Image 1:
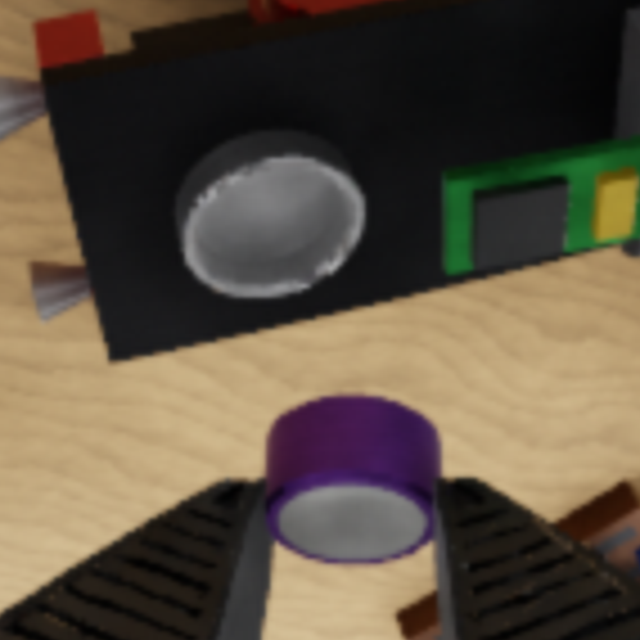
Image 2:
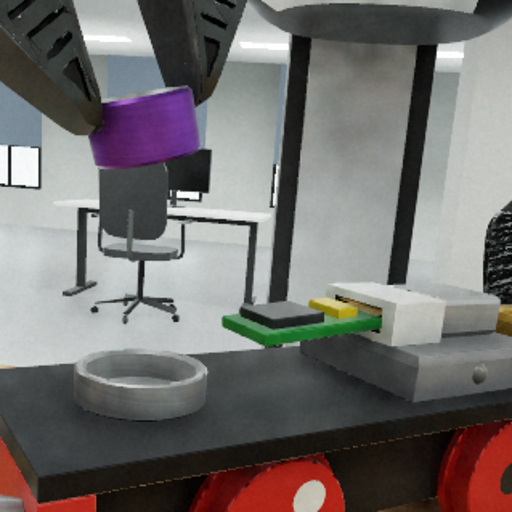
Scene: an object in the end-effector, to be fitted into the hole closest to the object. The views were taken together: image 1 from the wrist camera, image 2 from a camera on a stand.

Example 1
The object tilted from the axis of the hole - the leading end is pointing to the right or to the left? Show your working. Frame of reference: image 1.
Leading end at [353, 442]
10 mm back along its center line: [352, 524]
If it were straight, that would be at [380, 518]
The difference has a component of 29.3 px to the left
At about 10.18 px/mm, that's 29.3 / 10.18 = 2.9 mm
Its tail end leans asin(2.9 / 10) = 17° that way, so its leading end points to the right
Answer: Right
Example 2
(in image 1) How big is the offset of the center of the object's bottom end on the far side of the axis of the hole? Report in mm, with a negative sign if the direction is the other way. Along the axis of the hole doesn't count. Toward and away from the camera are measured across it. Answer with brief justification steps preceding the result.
Image 1: leading end at [353, 442], hole at [275, 231]
Image 2: leading end at [149, 157], hole at [142, 365]
Let g be the gap along the axis, d the offset away from image 1's camera, and s the offset to the right in image 1
s ≈ 0.7 mm
In image 1 it looks 23.2 mm out along the axis: 0.69 g + 0.72 d = 23.2
In image 2 it looks 34.5 mm out along the axis: 0.96 g - 0.24 d + 0.15 s = 34.5
Solving: g = 35.4 mm, d = -1.7 mm
Answer: -1.7
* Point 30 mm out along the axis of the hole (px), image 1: [337, 415]
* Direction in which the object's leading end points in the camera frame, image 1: [0.01, -0.63, 0.77]
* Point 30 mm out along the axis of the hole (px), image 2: [149, 191]
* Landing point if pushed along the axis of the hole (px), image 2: [139, 362]
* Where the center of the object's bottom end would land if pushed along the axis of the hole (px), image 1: [277, 219]
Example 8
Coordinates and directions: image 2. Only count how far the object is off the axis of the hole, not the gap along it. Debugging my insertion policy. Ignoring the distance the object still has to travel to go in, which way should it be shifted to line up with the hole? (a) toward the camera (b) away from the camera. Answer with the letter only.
a
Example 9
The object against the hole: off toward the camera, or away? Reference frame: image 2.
away
